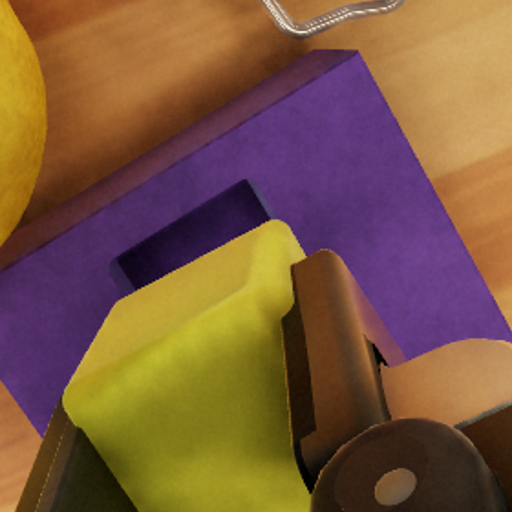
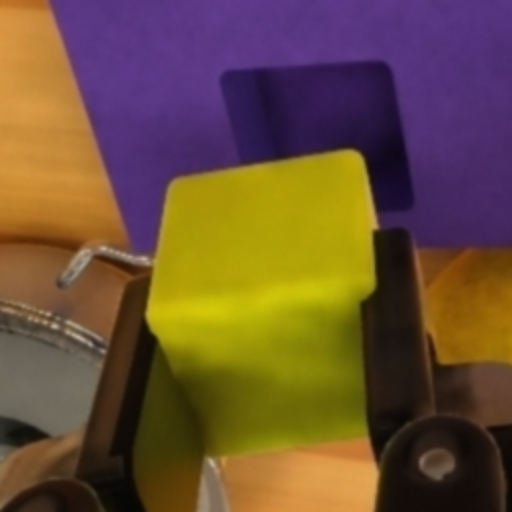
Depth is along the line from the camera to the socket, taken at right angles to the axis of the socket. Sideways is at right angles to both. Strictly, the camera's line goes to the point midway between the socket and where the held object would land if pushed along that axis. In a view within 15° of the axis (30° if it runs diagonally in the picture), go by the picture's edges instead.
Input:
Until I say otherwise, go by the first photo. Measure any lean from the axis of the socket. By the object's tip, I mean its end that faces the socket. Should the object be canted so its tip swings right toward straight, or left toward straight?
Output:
Left
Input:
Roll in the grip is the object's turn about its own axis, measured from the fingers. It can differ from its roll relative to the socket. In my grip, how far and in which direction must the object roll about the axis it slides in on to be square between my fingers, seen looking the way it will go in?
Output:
2° counterclockwise
